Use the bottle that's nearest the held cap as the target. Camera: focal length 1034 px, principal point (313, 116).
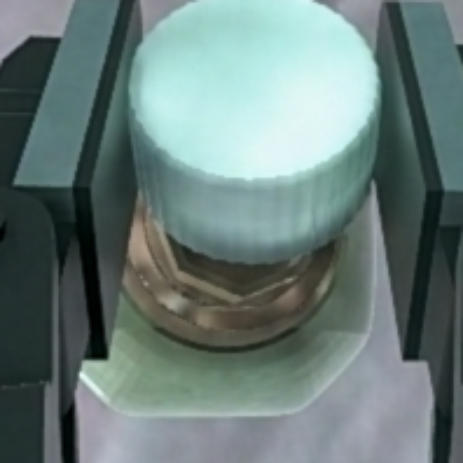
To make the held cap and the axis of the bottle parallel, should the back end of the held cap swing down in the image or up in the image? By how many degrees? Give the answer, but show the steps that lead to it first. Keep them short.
Bottom at (255, 162)
10 mm back along its center line: (254, 110)
If it were straight, that would be at (265, 144)
The difference has a component of 35.5 px up in the image
At about 8.63 px/mm, that's 35.5 / 8.63 = 4.1 mm
Its back end leans asin(4.1 / 10) = 24° that way, so its bottom points down in the image
So: 24° down
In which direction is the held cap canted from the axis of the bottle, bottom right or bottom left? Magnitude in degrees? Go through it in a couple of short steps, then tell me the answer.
Bottom at (255, 162)
10 mm back along its center line: (254, 110)
If it were straight, that would be at (265, 144)
The difference has a component of 10.7 px left
At about 8.82 px/mm, that's 10.7 / 8.82 = 1.2 mm
Its back end leans asin(1.2 / 10) = 7° that way, so its bottom points right
So: 7° right
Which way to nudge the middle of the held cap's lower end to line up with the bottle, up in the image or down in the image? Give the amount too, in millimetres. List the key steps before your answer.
Bottom at (255, 162), bottle at (243, 207)
Gap along the axis ≈ 14.2 mm
Pushed straight on, it lands at (243, 182)
Its miss has a component of 25.0 px up in the image
Scale that way ≈ 7.38 px/mm
Offset = 25.0 / 7.38 = 3.4 mm
So: 3.4 mm down
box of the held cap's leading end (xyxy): [136, 72, 373, 265]
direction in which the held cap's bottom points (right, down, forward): [-0.03, 0.62, 0.79]
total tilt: 25°
